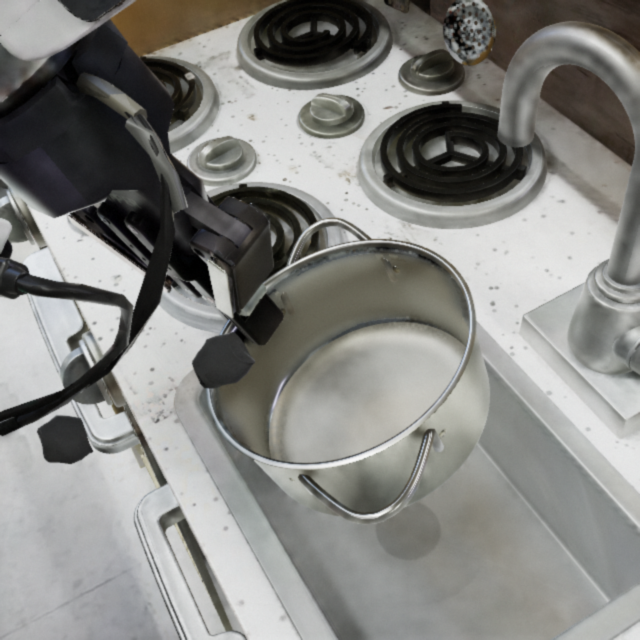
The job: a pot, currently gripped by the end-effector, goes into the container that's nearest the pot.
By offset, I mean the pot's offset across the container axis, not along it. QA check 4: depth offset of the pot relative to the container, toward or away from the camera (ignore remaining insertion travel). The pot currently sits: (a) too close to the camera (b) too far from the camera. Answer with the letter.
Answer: b

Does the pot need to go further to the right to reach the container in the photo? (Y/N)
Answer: Y

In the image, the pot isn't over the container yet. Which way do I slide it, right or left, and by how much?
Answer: Right, 15 mm

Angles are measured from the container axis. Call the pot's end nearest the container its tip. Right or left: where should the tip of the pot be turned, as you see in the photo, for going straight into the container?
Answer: left
